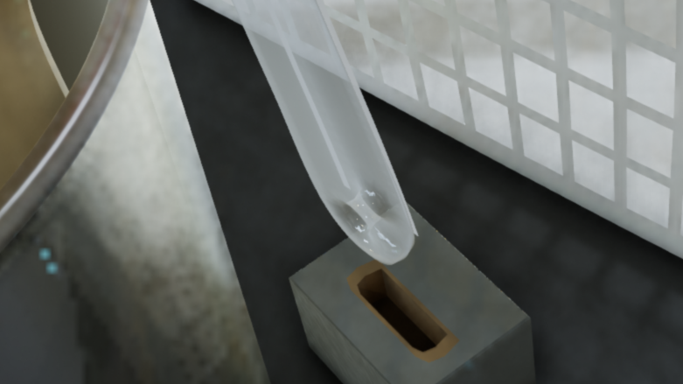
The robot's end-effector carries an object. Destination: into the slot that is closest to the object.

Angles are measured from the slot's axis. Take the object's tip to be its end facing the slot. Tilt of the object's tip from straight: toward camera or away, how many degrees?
Toward, 2°
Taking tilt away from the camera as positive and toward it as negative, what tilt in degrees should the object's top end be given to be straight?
-2°
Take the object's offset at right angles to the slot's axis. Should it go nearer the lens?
No
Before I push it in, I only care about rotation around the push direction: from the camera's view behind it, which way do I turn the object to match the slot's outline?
Clockwise
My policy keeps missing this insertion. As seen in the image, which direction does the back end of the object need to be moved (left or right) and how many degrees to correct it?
Right, 7 degrees
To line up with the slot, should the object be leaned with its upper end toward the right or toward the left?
Its upper end should be leaned toward the right.
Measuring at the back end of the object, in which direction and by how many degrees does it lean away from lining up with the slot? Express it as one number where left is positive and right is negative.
+7°
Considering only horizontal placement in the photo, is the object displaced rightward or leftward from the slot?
It's displaced leftward.
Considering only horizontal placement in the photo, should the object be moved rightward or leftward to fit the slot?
It should be moved rightward.
